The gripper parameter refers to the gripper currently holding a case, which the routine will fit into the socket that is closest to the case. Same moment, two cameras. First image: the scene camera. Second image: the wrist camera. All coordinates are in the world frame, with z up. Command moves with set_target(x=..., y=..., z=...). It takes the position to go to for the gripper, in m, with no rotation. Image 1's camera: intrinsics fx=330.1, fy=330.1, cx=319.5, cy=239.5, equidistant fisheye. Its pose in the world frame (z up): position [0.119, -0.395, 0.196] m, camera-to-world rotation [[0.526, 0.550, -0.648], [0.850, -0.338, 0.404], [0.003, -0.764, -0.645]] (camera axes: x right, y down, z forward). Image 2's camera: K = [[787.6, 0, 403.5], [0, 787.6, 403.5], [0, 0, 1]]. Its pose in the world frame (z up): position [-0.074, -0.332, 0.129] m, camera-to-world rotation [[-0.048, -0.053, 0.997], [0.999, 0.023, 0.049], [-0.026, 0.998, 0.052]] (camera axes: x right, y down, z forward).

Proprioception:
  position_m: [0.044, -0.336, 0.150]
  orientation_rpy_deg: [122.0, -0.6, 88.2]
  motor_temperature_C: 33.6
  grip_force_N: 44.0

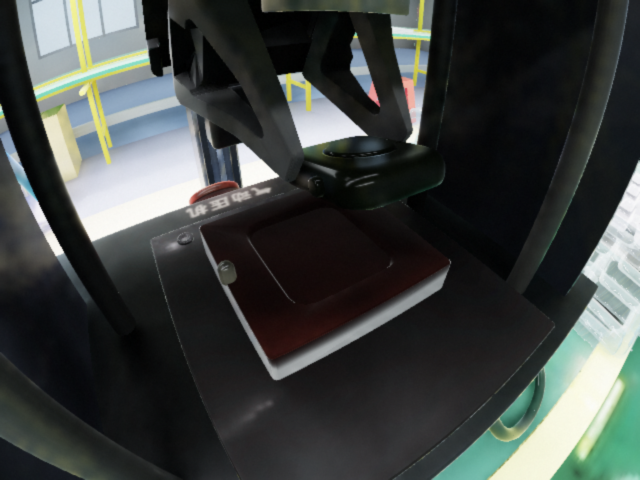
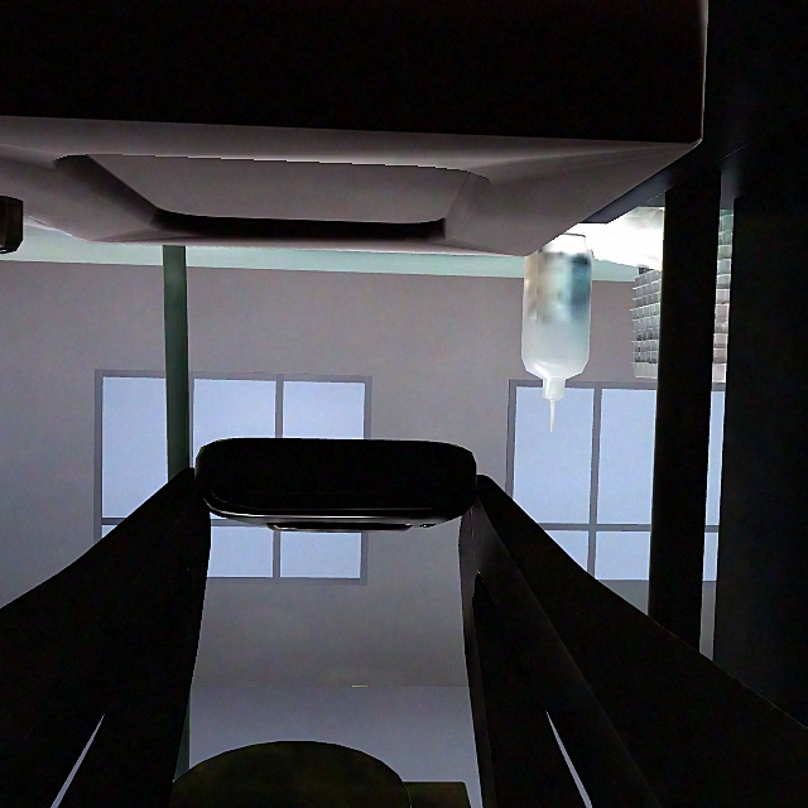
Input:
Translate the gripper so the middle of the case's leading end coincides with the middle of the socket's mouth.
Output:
set_target(x=0.028, y=-0.343, z=0.115)

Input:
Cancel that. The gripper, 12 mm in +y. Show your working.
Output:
Now at [0.044, -0.336, 0.150]
Move by [0.000, 0.012, 0.000]
x: 0.044 + 0.000 = 0.044
y: -0.336 + 0.012 = -0.324
z: 0.150 + 0.000 = 0.150
Answer: set_target(x=0.044, y=-0.324, z=0.150)

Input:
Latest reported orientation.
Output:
[122.0, -0.6, 88.2]
